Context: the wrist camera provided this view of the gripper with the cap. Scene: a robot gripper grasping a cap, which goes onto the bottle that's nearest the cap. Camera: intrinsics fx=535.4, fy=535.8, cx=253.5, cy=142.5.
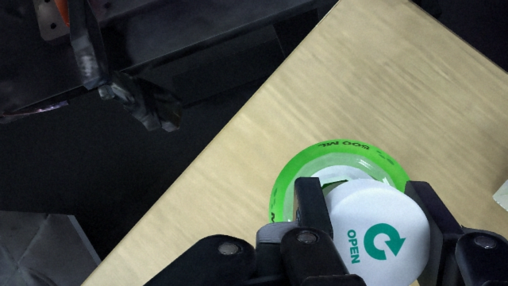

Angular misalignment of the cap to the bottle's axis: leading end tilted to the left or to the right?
Left
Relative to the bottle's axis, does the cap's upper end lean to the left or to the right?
Right
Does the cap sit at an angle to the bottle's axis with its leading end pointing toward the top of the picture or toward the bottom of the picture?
Up
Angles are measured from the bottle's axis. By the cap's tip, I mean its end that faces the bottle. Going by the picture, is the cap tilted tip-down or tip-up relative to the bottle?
tip-up
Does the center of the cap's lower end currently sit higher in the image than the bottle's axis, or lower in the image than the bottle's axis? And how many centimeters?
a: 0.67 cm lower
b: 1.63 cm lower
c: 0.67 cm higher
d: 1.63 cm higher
a
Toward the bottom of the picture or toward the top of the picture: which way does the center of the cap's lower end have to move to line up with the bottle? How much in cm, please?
0.67 cm up
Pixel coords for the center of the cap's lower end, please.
x=362, y=227
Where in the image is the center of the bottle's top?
x=339, y=207
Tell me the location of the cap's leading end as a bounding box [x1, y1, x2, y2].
[313, 178, 412, 275]
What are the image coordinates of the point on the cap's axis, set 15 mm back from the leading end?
x=373, y=237
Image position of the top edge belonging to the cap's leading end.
x=363, y=178
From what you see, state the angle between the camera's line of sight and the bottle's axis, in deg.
3
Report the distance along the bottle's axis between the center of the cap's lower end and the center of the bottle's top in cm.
Can't tell exactly from nearly end-on: about 0.90 to 2.80 cm. A look from the side would help.
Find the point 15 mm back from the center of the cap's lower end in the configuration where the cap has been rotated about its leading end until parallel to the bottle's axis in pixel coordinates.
x=363, y=226
